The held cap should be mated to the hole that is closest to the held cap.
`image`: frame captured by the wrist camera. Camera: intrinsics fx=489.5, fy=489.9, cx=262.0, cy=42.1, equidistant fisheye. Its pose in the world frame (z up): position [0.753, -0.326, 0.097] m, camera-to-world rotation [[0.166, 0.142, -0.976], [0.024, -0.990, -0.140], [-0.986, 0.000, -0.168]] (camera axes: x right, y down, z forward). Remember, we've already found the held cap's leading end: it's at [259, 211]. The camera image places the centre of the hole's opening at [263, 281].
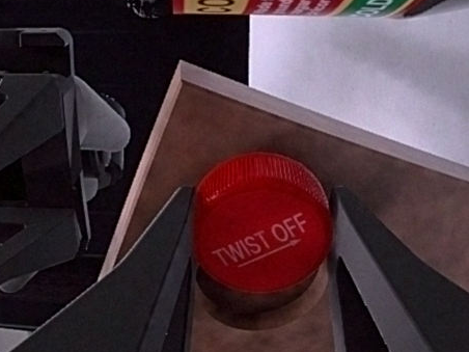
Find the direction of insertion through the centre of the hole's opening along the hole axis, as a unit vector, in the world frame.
[-1.00, 0.00, 0.00]
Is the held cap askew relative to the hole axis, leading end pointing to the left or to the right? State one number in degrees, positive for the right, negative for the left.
8
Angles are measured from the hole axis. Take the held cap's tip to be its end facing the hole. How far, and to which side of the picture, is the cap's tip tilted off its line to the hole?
8° to the right
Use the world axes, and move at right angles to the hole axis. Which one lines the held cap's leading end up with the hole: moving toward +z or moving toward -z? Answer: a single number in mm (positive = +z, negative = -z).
-2.2
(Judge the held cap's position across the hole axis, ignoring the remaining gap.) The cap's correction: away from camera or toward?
Away from the camera.
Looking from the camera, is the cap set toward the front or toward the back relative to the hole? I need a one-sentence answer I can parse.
It is set toward the front.
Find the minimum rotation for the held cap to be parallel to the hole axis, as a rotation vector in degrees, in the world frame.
[0, 7, 4]
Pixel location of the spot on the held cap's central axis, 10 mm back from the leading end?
[261, 236]
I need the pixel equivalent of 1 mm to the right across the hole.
4.0
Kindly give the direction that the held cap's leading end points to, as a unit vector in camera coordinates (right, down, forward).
[-0.04, -0.21, 0.98]
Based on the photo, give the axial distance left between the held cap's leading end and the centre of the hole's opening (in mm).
4.7
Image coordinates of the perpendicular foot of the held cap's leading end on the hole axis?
[266, 292]
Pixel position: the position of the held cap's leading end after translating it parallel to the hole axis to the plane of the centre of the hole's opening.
[256, 202]
